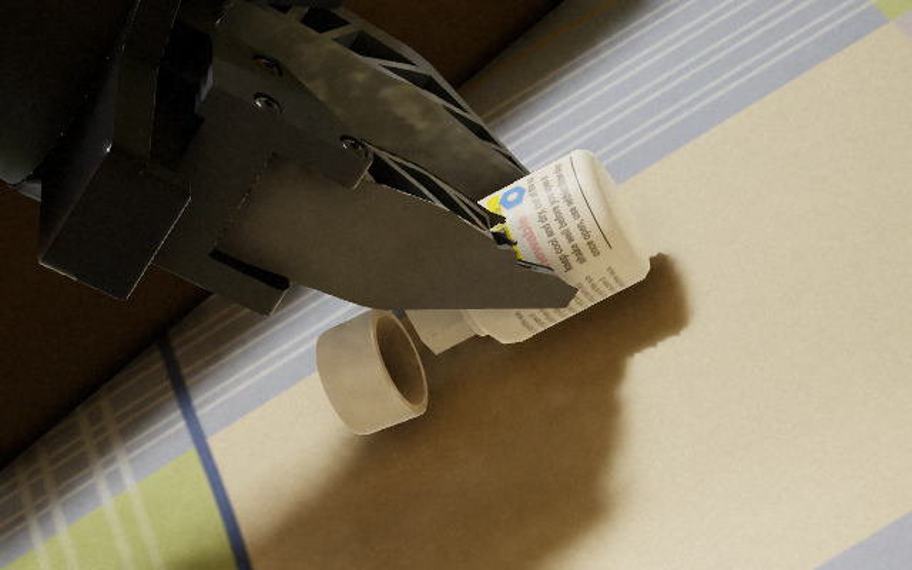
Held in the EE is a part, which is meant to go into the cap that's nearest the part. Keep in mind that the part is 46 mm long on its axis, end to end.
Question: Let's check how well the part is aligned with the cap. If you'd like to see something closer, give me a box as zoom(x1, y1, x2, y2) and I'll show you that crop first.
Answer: zoom(260, 100, 700, 540)
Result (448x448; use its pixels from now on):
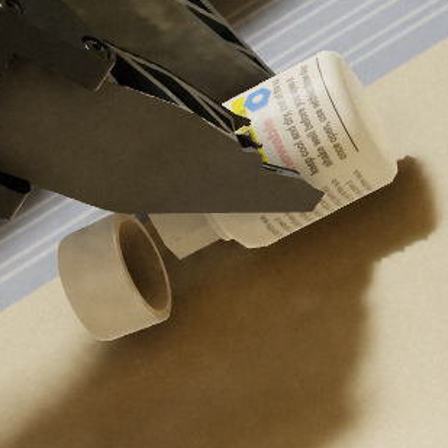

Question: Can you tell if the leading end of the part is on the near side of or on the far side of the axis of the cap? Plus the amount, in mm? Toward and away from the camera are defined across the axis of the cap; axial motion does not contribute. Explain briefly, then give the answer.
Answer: Leading end at (160, 218), cap at (143, 264)
Gap along the axis ≈ 5.7 mm
Pushed straight in, it lands at (135, 229)
Its miss has a component of 6.1 px to the far side
Scale that way ≈ 1.72 px/mm
Offset = 6.1 / 1.72 = 3.5 mm
So: far side, 3.5 mm

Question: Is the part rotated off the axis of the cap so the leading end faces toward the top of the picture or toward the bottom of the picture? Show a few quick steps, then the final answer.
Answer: Leading end at (160, 218)
30 mm back along its center line: (295, 148)
If it were straight, that would be at (297, 160)
The difference has a component of 12.3 px toward the top of the picture
At about 5.2 px/mm, that's 12.3 / 5.2 = 2.4 mm
Its rear end leans asin(2.4 / 30) = 5° that way, so its leading end points toward the bottom of the picture
So: down

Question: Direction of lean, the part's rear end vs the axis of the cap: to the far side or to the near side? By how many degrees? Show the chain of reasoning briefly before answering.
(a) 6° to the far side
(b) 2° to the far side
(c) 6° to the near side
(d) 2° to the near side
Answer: Leading end at (160, 218)
30 mm back along its center line: (295, 148)
If it were straight, that would be at (297, 160)
The difference has a component of 4.8 px to the far side
At about 1.44 px/mm, that's 4.8 / 1.44 = 3.3 mm
Its rear end leans asin(3.3 / 30) = 6° that way, so its leading end points to the near side
So: a
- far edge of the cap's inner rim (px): (158, 258)
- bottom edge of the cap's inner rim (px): (162, 310)
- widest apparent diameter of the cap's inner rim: 99 px
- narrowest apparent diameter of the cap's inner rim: 33 px
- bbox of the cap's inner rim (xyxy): [118, 218, 167, 310]
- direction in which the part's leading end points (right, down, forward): [-0.87, 0.45, 0.20]
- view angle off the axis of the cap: 70°
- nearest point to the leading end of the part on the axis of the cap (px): (169, 254)
